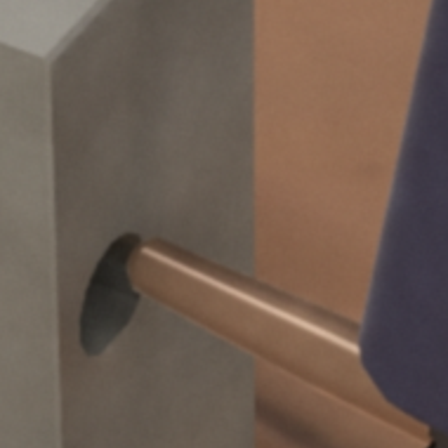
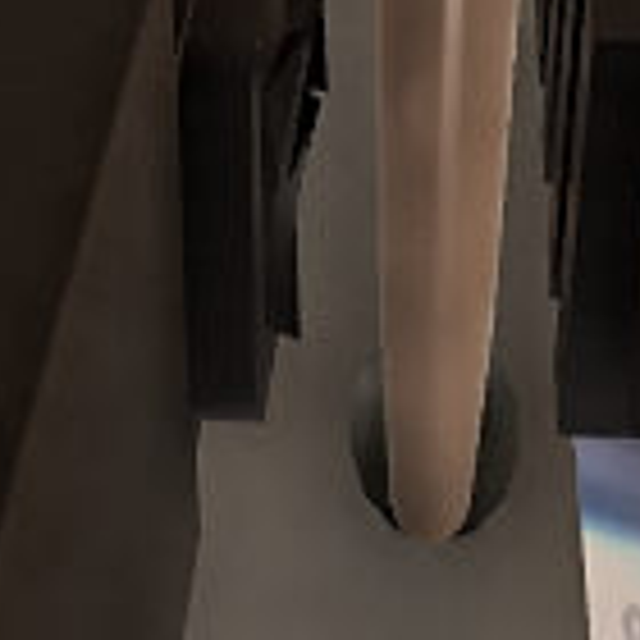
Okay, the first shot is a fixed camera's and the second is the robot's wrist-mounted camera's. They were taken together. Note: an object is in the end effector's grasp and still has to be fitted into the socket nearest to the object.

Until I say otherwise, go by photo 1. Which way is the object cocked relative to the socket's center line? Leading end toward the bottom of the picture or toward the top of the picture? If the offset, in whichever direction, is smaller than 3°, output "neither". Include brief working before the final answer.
Leading end at (133, 257)
20 mm back along its center line: (312, 344)
If it were straight, that would be at (312, 323)
The difference has a component of 19.3 px toward the bottom of the picture
At about 10.38 px/mm, that's 19.3 / 10.38 = 1.9 mm
Its back end leans asin(1.9 / 20) = 5° that way, so its leading end points toward the top of the picture
Final answer: Up
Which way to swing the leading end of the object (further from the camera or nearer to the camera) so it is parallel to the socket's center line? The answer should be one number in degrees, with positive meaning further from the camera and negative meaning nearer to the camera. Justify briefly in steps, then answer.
If it were straight, the object would be seen about 67° from end-on
It's seen about 74° from end-on
Its back end leans 74 - 67 = 7° further from the camera, so its leading end points nearer to the camera
Final answer: 7
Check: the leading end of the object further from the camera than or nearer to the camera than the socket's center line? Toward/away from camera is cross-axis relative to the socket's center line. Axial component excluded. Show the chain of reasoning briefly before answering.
Photo 1: leading end at (133, 257), socket at (113, 293)
Photo 2: leading end at (429, 505), socket at (433, 427)
Let g be the gap along the axis, d the offset away from photo 1's camera, and s the offset downward in photo 1
s ≈ -4.0 mm
In photo 1 it looks 0.6 mm out along the axis: 0.92 g + 0.39 d = 0.6
In photo 2 it looks 0.1 mm across the axis (right is positive): -0.76 d + 0.65 s = 0.1
Solving: g = 2.2 mm, d = -3.6 mm
Final answer: Nearer
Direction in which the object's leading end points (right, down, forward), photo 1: [-0.86, -0.42, 0.30]
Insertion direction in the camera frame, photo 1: [-0.86, -0.32, 0.41]
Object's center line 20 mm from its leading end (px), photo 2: (436, 312)
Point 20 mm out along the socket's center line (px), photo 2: (442, 284)
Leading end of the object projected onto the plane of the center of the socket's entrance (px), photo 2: (428, 519)
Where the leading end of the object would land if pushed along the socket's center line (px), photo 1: (114, 250)
